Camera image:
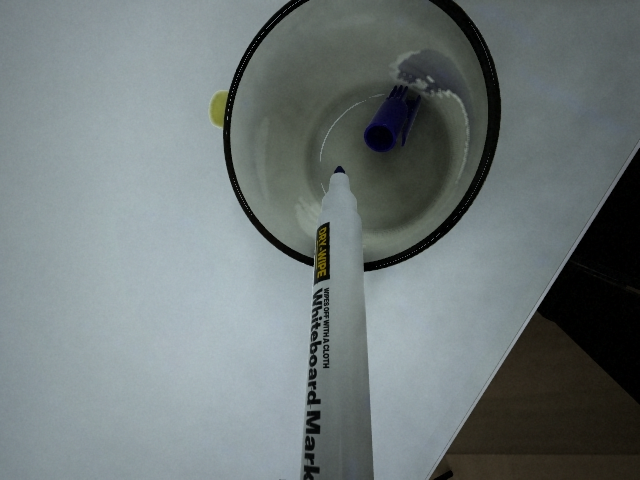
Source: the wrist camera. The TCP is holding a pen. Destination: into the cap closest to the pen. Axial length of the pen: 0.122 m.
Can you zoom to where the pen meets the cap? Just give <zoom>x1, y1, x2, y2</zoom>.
<zoom>270, 30, 470, 230</zoom>
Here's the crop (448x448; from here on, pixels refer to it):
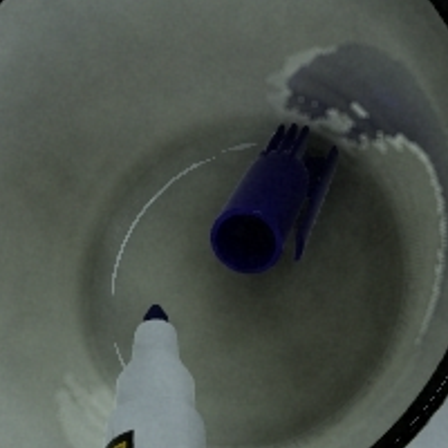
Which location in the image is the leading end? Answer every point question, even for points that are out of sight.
(155, 307)
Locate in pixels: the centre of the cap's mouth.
(245, 242)
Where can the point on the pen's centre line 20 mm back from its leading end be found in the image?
(155, 389)
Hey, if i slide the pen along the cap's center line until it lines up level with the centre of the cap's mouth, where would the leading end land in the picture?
(218, 203)
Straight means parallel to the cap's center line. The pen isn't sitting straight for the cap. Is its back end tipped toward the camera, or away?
Toward
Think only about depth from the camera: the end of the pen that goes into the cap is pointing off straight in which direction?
Away from the camera
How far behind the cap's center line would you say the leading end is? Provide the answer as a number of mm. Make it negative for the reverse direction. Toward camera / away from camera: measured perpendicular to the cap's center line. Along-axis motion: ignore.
-5
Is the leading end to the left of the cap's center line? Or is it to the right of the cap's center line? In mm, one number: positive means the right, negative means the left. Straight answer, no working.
-9
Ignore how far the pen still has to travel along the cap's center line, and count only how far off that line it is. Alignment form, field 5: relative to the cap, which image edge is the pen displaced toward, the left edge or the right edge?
Left edge
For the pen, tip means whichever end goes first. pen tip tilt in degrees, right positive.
-20
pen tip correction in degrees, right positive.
20
